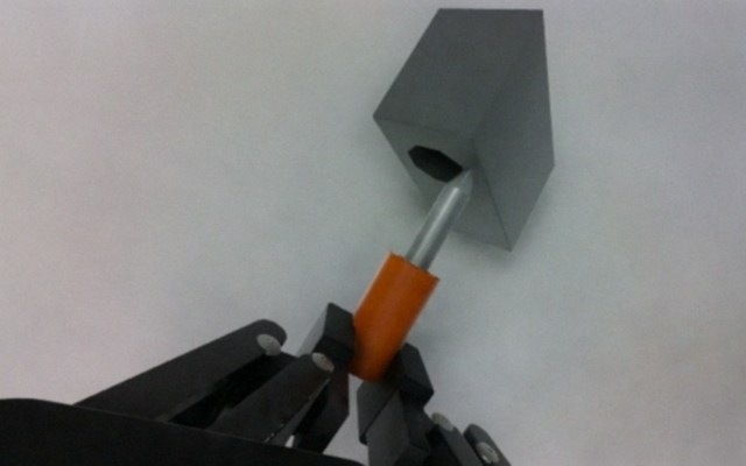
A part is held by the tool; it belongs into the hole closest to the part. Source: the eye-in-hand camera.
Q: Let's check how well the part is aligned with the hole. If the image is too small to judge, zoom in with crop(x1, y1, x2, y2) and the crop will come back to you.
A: crop(340, 90, 640, 390)
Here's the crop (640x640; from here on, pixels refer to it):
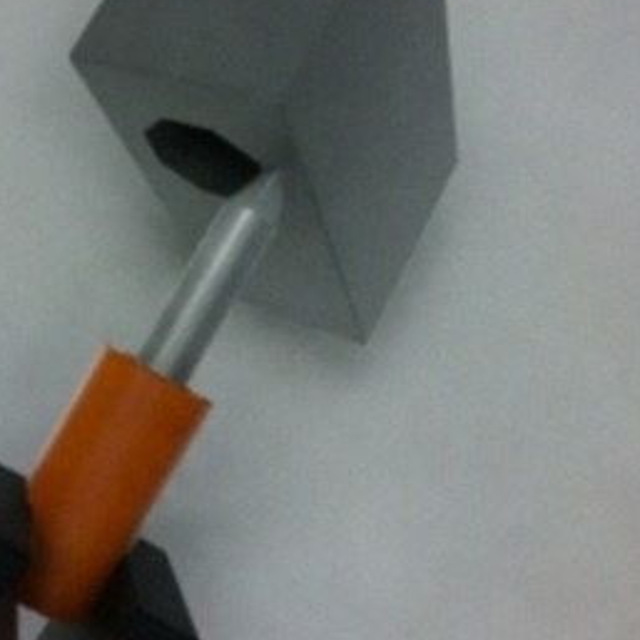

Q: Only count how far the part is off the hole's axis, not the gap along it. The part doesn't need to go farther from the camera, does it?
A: Yes, it does.

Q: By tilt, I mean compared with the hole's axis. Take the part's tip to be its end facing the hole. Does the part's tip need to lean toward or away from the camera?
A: It needs to lean away from the camera.
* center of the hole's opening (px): (206,162)
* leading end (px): (277,168)
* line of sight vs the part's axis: 77 degrees
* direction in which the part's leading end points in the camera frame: [0.50, -0.87, -0.03]
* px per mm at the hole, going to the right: 8.2
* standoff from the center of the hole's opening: 0.9 mm
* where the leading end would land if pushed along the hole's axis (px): (281,162)
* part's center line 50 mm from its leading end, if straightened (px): (51,580)
